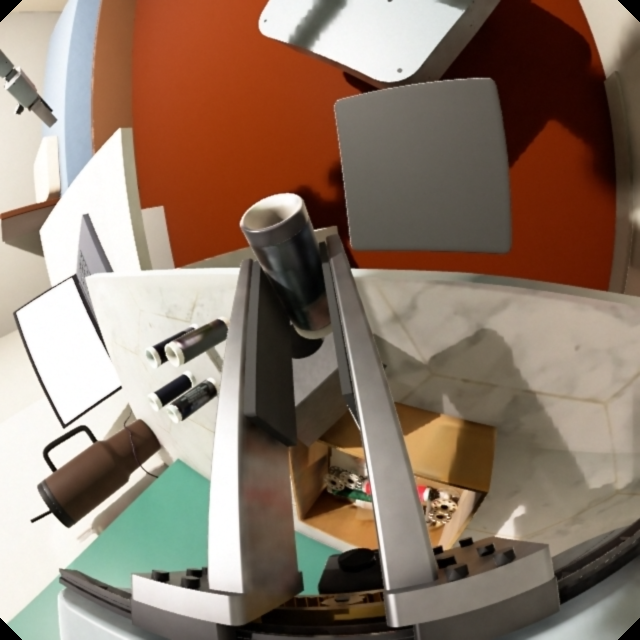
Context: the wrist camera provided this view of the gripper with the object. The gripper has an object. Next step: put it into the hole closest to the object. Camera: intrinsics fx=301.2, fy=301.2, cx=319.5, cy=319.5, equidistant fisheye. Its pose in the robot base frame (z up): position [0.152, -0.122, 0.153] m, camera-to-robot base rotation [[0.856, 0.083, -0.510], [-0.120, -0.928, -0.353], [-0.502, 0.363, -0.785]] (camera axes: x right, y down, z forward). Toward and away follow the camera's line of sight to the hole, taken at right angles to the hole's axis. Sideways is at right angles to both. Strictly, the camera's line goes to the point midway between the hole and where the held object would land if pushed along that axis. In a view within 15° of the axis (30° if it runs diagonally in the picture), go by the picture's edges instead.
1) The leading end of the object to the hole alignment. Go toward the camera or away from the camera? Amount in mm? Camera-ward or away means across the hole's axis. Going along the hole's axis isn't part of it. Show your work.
Leading end at (317, 319), hole at (301, 338)
Gap along the axis ≈ 22.7 mm
Pushed straight in, it lands at (330, 349)
Its miss has a component of 22.8 px toward the camera
Scale that way ≈ 1.68 px/mm
Offset = 22.8 / 1.68 = 13.6 mm
=> Away, 13.6 mm

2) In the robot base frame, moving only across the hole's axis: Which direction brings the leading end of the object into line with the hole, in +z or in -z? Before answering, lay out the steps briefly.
Move right ≈ -10.0 mm, along [0.71, 0.28, -0.65]
Move away from the camera ≈ 13.5 mm, along [-0.69, 0.42, -0.58]
z: -10.0 × -0.65 + 13.5 × -0.58 = -1.3 mm
=> -z

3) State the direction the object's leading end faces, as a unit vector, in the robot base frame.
[-0.13, -0.85, -0.51]

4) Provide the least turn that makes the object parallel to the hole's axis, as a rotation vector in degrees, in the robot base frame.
[-1, 0, 1]

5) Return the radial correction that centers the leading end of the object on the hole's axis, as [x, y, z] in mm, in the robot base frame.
[-16.5, 3.0, -1.4]

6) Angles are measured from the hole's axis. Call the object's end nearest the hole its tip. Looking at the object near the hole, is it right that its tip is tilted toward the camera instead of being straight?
No

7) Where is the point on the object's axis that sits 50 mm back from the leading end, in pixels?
(272, 215)

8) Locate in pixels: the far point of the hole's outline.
(294, 322)

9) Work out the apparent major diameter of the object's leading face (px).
48 px

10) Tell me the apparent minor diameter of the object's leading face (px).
37 px

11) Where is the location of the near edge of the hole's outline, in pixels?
(309, 356)

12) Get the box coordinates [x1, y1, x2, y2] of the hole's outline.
[279, 319, 324, 358]

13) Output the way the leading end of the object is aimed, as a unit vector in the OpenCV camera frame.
[0.25, 0.59, 0.77]

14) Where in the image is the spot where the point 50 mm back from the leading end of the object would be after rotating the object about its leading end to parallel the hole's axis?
(272, 213)

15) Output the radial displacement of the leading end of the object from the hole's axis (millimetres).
16.8 mm
